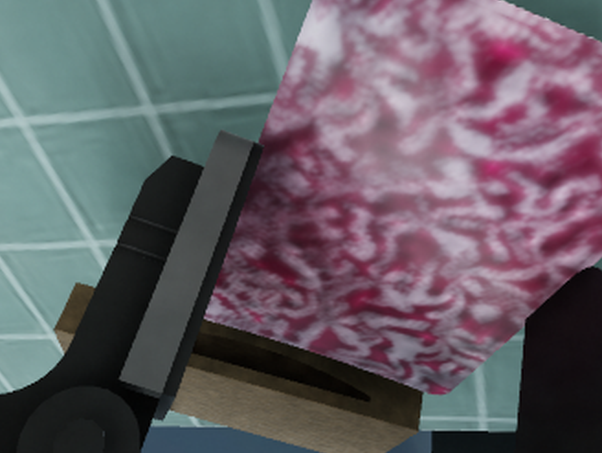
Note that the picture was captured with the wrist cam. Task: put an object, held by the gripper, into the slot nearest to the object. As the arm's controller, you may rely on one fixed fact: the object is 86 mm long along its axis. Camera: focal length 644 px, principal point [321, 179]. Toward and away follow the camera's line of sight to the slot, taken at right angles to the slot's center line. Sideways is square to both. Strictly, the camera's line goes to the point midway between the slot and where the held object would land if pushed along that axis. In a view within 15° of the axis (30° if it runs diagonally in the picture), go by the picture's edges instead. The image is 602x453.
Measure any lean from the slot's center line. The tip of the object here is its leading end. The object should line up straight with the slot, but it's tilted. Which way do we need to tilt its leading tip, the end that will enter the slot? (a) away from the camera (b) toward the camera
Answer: a
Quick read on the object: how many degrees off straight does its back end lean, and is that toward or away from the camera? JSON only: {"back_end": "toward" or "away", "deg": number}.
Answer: {"back_end": "away", "deg": 12.4}
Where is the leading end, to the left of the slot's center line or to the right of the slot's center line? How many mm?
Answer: 15.0 mm right
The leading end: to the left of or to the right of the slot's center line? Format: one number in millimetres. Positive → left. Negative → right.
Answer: -15.0
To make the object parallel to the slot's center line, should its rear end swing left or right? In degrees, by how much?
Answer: 3.5 deg left
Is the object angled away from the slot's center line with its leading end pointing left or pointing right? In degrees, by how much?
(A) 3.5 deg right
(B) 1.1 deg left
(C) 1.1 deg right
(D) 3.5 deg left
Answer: D
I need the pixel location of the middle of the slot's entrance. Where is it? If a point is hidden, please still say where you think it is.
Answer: [244, 355]
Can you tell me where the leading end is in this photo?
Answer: [320, 355]
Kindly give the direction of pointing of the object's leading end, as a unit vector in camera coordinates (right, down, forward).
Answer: [-0.33, 0.64, 0.69]
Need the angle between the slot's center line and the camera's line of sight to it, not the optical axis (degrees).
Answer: 17.7
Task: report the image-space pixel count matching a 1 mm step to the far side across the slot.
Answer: 4.3
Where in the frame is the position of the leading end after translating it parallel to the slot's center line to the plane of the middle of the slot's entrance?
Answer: [307, 375]
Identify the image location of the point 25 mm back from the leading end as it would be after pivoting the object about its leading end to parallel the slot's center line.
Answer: [347, 313]
